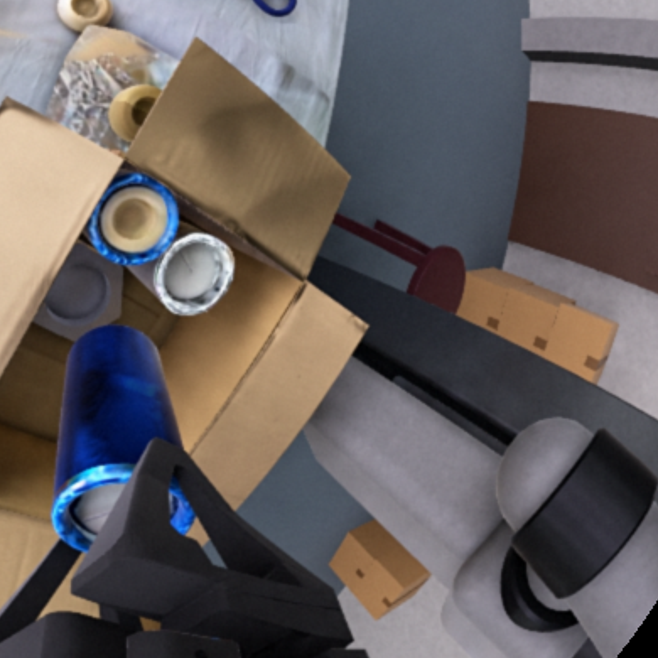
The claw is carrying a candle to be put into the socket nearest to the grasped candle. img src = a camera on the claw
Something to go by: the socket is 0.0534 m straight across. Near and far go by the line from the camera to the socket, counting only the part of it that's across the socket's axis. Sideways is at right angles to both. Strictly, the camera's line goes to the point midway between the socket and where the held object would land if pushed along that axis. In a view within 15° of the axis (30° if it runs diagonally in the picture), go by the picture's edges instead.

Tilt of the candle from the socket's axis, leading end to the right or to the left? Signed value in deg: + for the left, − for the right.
-13

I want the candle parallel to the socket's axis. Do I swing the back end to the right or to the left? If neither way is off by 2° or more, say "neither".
Right

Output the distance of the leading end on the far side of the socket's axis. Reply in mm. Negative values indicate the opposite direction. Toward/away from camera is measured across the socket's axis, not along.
2.0

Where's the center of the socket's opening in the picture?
[77, 294]

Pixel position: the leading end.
[113, 364]

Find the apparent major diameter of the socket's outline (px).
68 px

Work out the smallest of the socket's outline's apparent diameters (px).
63 px

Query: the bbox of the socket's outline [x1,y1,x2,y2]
[43, 261, 110, 326]

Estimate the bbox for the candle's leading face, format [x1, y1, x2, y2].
[67, 323, 159, 401]

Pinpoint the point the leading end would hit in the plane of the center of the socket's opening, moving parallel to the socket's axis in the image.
[77, 297]
